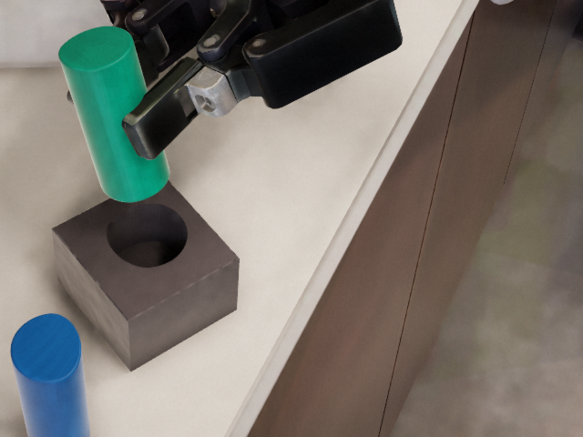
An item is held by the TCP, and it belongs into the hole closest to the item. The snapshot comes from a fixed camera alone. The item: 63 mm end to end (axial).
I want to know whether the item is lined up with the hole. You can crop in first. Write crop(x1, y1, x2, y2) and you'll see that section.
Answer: crop(0, 0, 340, 340)
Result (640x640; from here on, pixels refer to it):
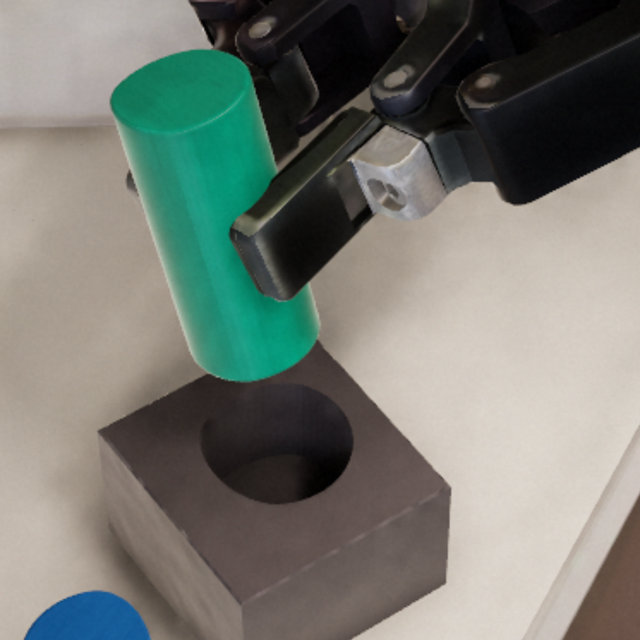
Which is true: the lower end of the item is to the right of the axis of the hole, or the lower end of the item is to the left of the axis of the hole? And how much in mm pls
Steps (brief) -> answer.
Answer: Lower end at [255, 339], hole at [277, 442]
Gap along the axis ≈ 33.4 mm
Pushed straight in, it lands at [260, 438]
Its miss has a component of 17.1 px to the left
Scale that way ≈ 4.63 px/mm
Offset = 17.1 / 4.63 = 3.7 mm
=> left, 3.7 mm
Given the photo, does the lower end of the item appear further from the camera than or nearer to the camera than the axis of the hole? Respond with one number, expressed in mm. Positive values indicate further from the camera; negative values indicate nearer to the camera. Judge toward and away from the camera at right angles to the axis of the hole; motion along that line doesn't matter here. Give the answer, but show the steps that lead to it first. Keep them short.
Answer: Lower end at [255, 339], hole at [277, 442]
Gap along the axis ≈ 33.4 mm
Pushed straight in, it lands at [260, 438]
Its miss has a component of 4.1 px further from the camera
Scale that way ≈ 3.62 px/mm
Offset = 4.1 / 3.62 = 1.1 mm
=> 1.1
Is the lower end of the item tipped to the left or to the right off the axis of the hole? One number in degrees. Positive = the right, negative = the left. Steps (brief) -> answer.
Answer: Lower end at [255, 339]
50 mm back along its center line: [196, 143]
If it were straight, that would be at [248, 170]
The difference has a component of 52.1 px to the left
At about 5.22 px/mm, that's 52.1 / 5.22 = 10.0 mm
Its back end leans asin(10.0 / 50) = 12° that way, so its lower end points to the right
=> 12
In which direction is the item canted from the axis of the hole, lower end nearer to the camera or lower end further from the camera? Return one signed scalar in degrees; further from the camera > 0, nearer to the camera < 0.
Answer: -11
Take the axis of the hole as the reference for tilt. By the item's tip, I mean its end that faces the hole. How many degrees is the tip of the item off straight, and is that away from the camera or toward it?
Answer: 11°, toward the camera
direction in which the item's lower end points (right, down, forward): [0.16, 0.74, 0.66]
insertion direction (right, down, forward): [-0.06, 0.63, 0.78]
